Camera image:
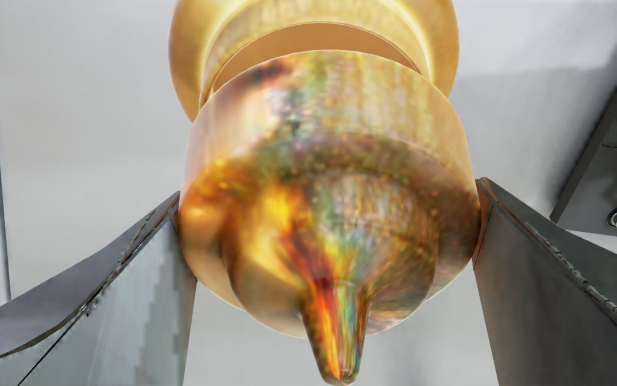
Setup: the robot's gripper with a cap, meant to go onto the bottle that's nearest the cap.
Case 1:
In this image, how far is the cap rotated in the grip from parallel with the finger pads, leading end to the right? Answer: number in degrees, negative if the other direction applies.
-1
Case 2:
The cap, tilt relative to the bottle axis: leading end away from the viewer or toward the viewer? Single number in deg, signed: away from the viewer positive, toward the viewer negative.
-6
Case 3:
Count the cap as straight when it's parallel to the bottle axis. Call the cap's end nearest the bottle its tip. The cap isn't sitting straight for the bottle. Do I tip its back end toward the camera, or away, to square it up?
Toward
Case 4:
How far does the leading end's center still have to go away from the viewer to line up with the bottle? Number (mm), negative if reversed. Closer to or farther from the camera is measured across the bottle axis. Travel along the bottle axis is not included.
-2
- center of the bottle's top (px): (317, 126)
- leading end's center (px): (325, 164)
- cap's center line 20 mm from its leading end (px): (329, 237)
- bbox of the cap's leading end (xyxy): [185, 48, 466, 253]
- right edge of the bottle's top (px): (438, 118)
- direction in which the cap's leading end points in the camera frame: [-0.01, -0.71, 0.70]
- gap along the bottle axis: 10 mm
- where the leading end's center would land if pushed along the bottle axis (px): (323, 135)
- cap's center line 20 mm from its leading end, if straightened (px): (330, 230)
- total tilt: 6°
